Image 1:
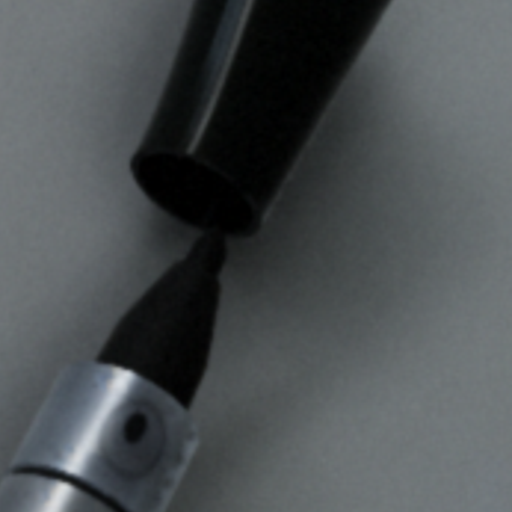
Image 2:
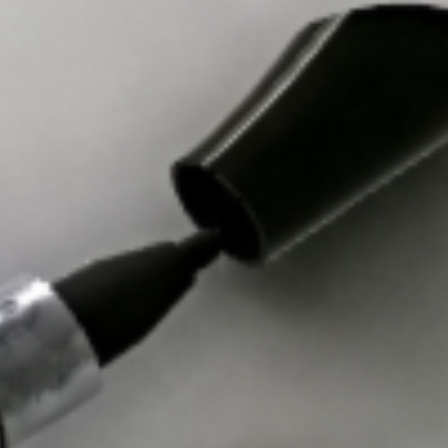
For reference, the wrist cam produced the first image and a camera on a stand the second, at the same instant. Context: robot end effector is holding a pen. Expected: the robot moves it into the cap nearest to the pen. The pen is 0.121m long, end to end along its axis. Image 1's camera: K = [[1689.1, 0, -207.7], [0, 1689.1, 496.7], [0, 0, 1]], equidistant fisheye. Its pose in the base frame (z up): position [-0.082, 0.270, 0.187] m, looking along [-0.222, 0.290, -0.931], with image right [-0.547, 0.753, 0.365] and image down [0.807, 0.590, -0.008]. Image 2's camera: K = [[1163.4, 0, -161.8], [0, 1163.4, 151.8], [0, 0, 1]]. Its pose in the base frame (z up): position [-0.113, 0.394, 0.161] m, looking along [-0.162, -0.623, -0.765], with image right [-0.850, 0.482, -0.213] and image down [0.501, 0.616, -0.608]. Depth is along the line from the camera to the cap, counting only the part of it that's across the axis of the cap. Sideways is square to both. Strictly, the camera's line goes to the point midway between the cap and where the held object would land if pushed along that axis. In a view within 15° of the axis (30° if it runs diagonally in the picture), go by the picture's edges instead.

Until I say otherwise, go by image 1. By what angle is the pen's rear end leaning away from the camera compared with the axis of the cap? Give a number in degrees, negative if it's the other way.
-7
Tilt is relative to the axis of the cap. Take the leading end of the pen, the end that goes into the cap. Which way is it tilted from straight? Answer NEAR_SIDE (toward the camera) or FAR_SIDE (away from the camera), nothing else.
FAR_SIDE
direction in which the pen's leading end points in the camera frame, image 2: [0.86, -0.45, 0.25]
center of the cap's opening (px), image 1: [195, 193]
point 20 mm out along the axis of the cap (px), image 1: [112, 346]
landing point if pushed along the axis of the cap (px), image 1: [229, 210]
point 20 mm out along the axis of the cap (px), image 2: [88, 309]
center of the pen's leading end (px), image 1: [219, 230]
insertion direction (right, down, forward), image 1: [0.50, -0.84, 0.19]
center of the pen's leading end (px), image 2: [223, 235]
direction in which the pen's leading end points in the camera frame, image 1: [0.49, -0.82, 0.31]
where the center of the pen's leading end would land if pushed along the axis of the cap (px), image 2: [241, 222]
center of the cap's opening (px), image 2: [218, 213]
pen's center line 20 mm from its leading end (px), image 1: [143, 379]
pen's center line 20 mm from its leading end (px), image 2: [85, 319]
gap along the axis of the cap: 2.7 mm
